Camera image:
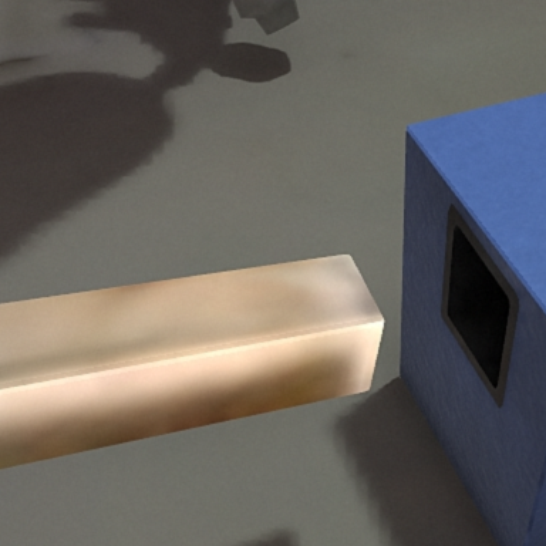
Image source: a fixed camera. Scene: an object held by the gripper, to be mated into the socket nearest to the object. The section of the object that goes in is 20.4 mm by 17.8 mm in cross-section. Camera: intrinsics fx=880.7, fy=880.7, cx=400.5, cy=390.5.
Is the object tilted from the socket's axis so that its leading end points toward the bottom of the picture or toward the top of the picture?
Down
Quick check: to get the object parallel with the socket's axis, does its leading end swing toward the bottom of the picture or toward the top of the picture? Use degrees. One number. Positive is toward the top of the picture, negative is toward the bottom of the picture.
+5
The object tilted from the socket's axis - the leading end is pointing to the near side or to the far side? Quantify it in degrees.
6 deg to the far side
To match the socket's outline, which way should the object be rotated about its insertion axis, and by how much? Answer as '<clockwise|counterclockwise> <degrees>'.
counterclockwise 3
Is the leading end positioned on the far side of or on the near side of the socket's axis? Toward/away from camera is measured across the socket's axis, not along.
Near side
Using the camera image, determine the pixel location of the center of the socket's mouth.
(475, 307)
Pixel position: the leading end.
(361, 322)
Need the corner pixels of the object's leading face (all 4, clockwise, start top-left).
(351, 251), (388, 318), (371, 391), (338, 326)
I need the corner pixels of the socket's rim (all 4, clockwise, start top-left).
(454, 221), (511, 298), (496, 391), (446, 315)
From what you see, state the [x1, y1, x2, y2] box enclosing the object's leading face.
[338, 251, 388, 391]
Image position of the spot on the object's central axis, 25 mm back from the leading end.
(229, 347)
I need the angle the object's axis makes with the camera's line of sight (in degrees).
70
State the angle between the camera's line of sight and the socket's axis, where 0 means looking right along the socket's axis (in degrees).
68
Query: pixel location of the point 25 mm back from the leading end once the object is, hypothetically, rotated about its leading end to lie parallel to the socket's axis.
(230, 360)
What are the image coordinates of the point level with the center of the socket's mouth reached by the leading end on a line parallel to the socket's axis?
(479, 287)
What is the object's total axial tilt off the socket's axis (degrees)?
8
